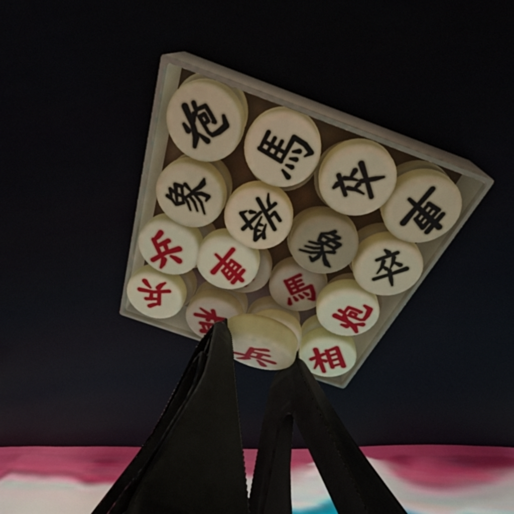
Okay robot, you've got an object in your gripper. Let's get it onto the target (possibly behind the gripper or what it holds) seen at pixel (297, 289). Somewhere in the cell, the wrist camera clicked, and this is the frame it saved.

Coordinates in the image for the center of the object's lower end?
[262, 331]

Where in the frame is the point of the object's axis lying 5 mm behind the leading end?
[258, 343]

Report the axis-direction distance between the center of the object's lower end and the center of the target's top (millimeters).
38 mm

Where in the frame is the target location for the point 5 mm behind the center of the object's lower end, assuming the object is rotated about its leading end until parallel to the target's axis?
[260, 341]

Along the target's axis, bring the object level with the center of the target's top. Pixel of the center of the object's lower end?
[271, 271]

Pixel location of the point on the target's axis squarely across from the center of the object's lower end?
[294, 352]

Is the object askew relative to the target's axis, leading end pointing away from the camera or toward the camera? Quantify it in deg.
toward, 21°

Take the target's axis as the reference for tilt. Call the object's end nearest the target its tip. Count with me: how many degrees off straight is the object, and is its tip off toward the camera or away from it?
21 degrees, toward the camera.

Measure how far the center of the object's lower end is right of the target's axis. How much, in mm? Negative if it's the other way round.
-12

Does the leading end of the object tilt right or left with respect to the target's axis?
right

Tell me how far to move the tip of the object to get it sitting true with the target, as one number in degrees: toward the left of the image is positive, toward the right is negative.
7°

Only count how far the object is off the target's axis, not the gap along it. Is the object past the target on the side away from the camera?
No

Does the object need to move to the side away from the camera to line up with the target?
Yes
